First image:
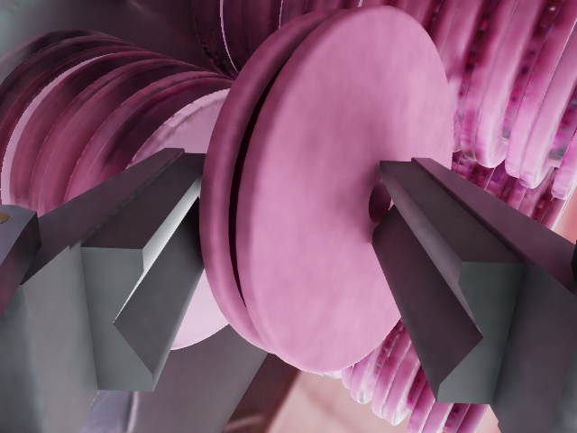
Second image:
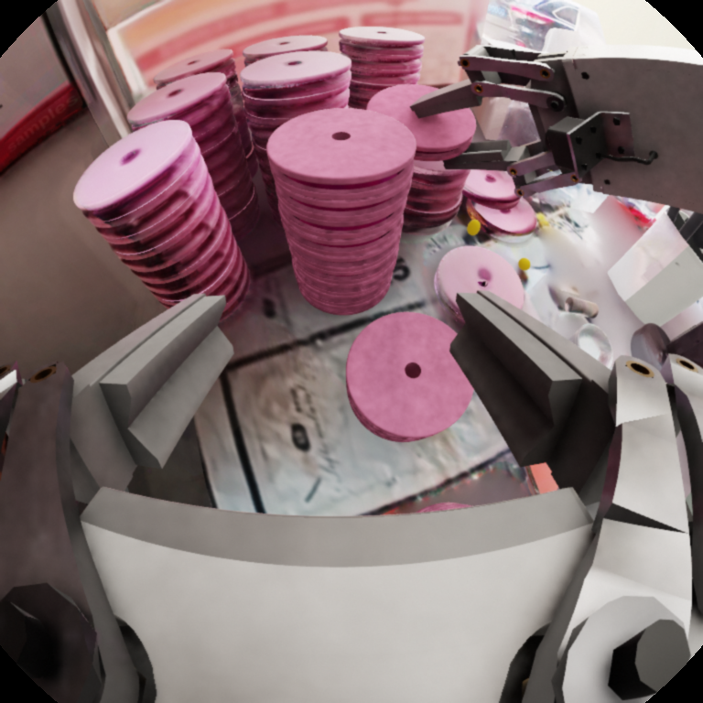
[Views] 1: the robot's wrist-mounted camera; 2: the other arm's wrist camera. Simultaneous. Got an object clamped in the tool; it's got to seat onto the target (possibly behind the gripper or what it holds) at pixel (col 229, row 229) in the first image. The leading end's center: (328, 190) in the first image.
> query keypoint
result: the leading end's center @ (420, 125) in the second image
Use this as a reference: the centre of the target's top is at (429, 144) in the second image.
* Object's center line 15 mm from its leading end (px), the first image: (377, 200)
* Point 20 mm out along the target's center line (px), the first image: (277, 257)
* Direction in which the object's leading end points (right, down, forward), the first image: [-0.75, -0.20, 0.62]
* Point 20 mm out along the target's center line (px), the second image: (432, 127)
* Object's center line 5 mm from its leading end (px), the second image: (420, 121)
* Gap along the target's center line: 30.4 mm
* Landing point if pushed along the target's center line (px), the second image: (415, 154)
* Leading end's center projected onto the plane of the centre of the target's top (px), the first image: (245, 152)
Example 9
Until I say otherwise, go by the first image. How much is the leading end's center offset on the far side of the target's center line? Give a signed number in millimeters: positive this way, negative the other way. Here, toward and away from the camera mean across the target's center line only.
-11.0
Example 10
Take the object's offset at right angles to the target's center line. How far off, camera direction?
11.0 mm too close to the camera.
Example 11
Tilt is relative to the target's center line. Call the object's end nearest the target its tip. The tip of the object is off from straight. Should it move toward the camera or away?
toward
